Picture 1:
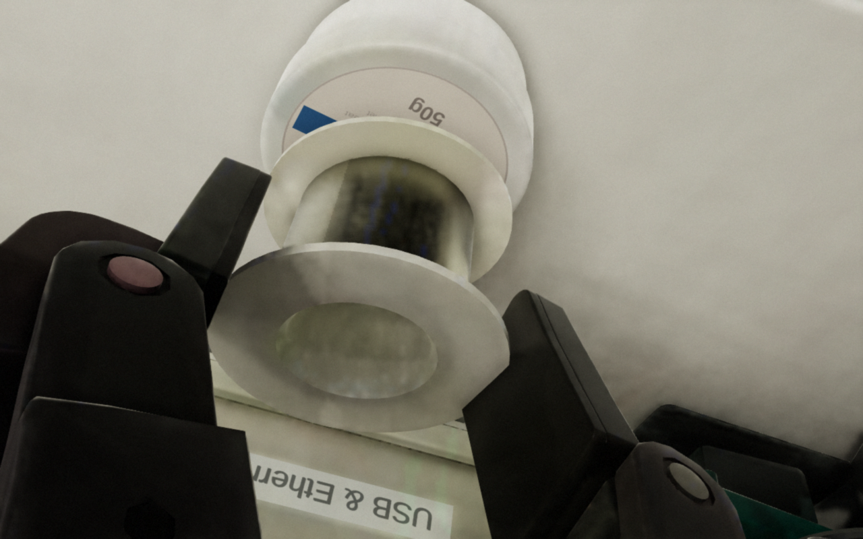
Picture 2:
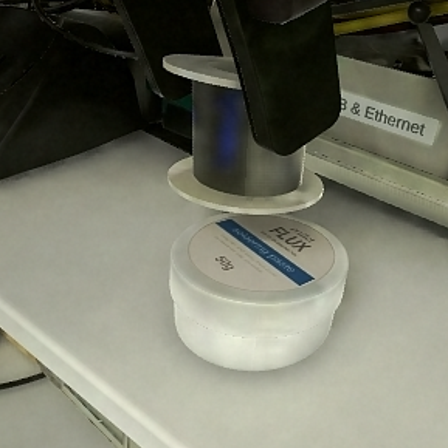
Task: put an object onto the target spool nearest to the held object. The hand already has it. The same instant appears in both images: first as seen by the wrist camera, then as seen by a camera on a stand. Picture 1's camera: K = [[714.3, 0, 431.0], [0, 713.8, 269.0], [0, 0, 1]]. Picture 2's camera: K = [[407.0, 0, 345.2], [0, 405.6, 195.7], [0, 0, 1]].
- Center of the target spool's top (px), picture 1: [392, 167]
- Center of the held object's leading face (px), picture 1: [387, 216]
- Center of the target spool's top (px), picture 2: [264, 247]
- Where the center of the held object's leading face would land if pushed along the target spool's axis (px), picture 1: [408, 131]
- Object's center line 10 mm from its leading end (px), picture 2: [251, 149]
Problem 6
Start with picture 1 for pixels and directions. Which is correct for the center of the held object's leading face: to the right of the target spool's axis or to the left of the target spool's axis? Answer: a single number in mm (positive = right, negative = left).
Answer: 1
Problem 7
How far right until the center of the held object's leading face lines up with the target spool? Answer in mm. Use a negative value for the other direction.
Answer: -1
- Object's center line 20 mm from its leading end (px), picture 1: [369, 297]
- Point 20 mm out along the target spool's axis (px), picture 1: [377, 226]
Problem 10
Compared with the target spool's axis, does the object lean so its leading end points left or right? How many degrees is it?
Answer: 1° left
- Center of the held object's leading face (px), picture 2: [248, 181]
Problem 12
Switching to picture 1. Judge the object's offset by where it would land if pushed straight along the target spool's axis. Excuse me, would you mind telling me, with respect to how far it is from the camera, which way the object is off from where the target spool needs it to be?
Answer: Too near the camera
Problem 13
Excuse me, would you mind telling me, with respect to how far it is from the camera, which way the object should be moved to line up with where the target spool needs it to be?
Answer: Farther from the camera
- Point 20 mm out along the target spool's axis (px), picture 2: [270, 196]
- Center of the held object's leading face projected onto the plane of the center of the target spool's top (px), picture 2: [242, 258]
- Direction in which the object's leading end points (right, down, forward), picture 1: [0.10, -0.70, 0.71]
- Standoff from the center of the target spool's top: 28 mm
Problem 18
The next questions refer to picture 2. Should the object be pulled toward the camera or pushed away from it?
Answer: pushed
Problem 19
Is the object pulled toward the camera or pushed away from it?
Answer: pulled
